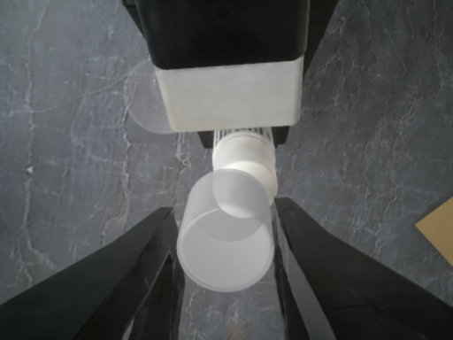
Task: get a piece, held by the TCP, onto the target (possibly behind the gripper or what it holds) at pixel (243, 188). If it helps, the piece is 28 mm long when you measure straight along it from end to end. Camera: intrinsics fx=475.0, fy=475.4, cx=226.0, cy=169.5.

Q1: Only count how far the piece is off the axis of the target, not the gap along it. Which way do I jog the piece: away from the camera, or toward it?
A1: away

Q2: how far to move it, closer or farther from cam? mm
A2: farther, 1.2 mm

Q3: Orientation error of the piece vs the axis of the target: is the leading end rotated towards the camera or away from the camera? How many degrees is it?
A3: 0°

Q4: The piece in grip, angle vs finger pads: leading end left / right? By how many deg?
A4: 1° right
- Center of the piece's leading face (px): (228, 207)
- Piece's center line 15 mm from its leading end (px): (226, 229)
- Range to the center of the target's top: 16.5 cm
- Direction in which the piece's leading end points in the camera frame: [0.03, -0.34, 0.94]
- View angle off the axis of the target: 23°
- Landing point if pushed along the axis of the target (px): (230, 185)
